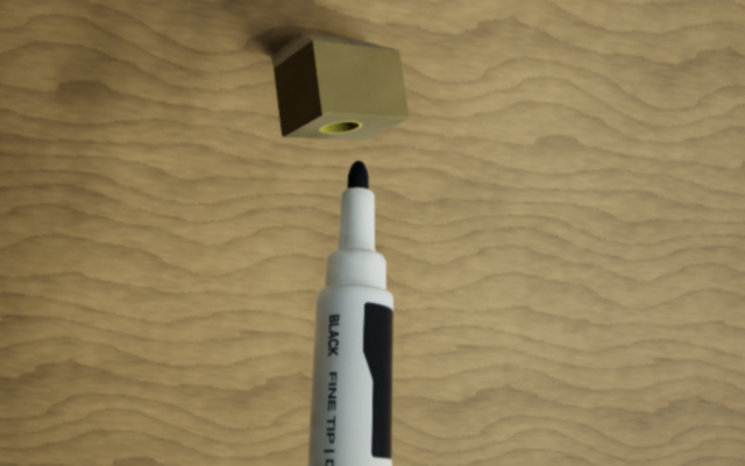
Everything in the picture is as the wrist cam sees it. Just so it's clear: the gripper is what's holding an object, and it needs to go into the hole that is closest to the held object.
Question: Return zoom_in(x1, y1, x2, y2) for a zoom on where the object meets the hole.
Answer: zoom_in(260, 90, 480, 310)
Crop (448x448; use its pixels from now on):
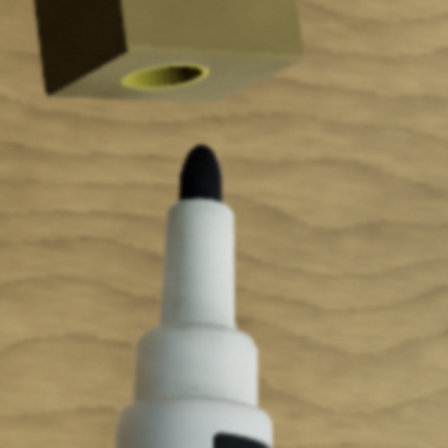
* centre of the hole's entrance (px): (165, 77)
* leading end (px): (202, 145)
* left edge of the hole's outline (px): (127, 81)
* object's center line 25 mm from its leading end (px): (194, 389)
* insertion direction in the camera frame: [-0.13, -0.98, 0.11]
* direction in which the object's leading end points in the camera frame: [0.02, -0.94, 0.34]
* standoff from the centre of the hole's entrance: 0.7 cm
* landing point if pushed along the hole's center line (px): (192, 74)
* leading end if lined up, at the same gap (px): (174, 148)
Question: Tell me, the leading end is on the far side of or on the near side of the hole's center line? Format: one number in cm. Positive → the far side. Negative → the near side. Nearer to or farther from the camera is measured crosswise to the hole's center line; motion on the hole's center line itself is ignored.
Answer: 0.1
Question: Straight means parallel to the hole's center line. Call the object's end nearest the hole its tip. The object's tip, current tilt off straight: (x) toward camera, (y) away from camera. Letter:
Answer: y
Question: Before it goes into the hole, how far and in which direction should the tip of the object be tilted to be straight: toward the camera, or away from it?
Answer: 13° toward the camera
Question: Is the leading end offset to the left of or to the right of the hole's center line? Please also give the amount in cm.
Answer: right, 0.3 cm
